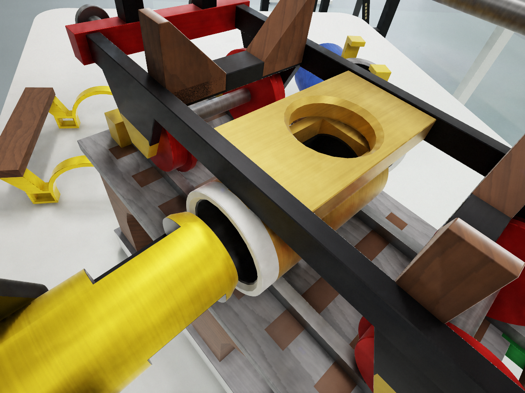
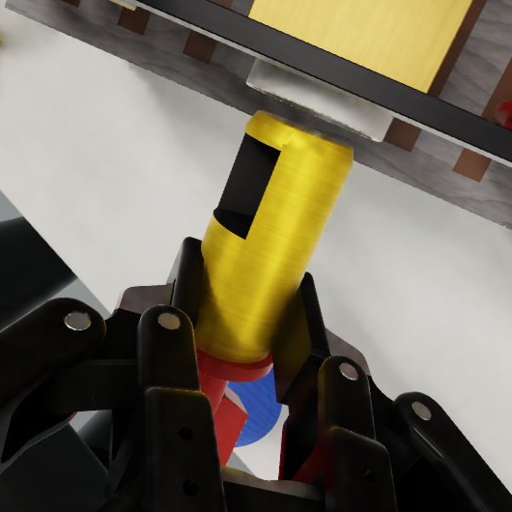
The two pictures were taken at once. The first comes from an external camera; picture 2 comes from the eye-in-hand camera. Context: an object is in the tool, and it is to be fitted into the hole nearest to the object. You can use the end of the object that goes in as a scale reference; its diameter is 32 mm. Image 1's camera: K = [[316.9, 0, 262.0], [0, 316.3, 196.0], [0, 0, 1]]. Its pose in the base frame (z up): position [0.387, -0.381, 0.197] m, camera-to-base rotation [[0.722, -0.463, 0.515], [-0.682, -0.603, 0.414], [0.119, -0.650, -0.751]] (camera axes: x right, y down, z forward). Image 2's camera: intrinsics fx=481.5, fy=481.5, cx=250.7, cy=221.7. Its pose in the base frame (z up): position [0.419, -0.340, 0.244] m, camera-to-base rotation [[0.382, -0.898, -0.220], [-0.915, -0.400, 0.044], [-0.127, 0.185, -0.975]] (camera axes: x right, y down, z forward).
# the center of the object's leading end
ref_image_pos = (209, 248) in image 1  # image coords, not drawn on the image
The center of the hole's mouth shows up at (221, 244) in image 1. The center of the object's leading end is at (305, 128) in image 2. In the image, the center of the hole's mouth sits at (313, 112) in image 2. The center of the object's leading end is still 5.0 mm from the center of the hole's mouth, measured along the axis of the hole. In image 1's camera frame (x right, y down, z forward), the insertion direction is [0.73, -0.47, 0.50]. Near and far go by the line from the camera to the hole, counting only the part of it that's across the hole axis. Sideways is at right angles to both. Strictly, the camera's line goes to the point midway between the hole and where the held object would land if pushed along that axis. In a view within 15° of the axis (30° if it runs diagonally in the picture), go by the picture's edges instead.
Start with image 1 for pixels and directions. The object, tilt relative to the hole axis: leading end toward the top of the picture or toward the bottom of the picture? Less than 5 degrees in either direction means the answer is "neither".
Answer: neither
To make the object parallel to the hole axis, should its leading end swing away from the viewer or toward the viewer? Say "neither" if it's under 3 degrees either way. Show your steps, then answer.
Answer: If it were straight, the object would be seen about 73° from end-on
It's seen about 74° from end-on
Its back end leans 74 - 73 = 1° away from the viewer, so its leading end points toward the viewer
Answer: neither
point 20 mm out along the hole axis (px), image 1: (169, 280)
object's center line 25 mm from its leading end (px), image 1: (139, 300)
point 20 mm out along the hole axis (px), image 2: (284, 177)
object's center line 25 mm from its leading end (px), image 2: (272, 210)
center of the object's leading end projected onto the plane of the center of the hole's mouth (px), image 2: (313, 111)
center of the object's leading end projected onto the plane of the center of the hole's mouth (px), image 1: (221, 240)
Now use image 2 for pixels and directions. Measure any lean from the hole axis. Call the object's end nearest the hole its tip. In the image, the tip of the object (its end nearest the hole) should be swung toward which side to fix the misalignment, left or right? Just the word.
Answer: right
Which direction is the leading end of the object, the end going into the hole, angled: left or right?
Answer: left
